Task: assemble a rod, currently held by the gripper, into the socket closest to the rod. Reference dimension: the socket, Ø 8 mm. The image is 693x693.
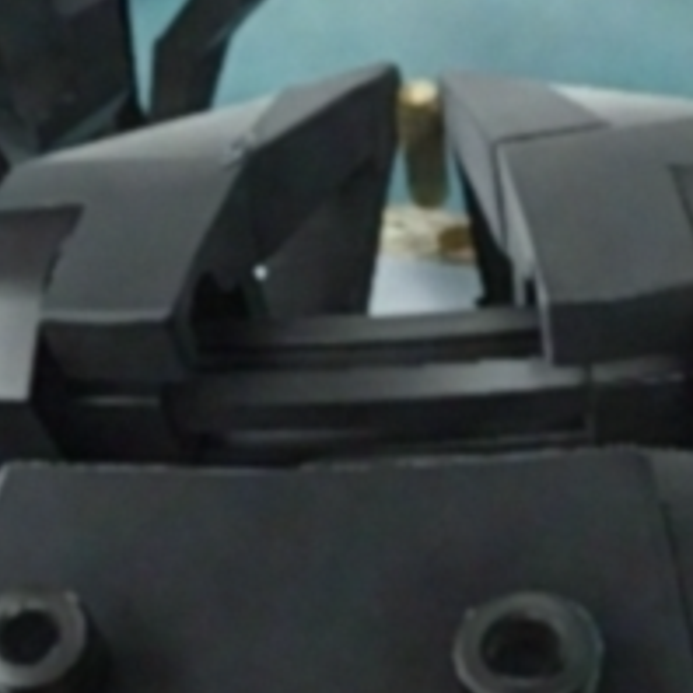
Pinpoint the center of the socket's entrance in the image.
(458, 238)

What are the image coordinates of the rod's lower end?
(430, 200)

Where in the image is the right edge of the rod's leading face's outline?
(450, 198)

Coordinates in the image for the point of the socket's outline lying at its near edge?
(460, 251)

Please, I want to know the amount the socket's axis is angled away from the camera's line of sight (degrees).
53

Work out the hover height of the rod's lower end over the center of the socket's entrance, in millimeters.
7

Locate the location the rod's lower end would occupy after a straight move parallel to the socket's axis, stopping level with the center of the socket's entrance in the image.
(436, 231)

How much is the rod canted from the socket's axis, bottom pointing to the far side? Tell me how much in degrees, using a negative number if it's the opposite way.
10

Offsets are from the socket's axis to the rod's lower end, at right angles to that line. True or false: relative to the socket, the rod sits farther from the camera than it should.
True

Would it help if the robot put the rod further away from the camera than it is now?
No

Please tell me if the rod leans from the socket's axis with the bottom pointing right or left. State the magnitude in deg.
3° left

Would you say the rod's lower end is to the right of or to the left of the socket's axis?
Left

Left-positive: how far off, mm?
4 mm
